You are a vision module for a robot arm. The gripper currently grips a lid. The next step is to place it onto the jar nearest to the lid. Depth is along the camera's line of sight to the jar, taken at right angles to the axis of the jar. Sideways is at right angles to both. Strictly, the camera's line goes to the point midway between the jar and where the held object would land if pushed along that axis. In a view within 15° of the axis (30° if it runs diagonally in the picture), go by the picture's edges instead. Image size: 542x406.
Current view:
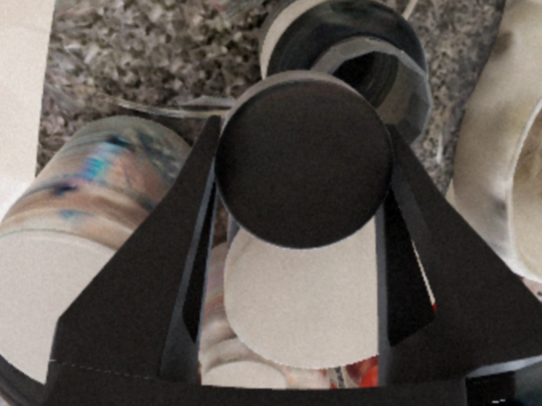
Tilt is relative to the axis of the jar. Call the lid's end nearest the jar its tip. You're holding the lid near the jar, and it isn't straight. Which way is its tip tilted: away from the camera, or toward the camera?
away
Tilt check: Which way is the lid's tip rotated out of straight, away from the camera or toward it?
The tip is rotated 6° away from the camera.
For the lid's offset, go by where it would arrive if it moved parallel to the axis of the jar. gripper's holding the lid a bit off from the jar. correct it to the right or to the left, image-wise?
to the right
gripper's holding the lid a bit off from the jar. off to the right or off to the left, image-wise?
to the left
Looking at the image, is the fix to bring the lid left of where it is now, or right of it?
The fix is to bring it right.
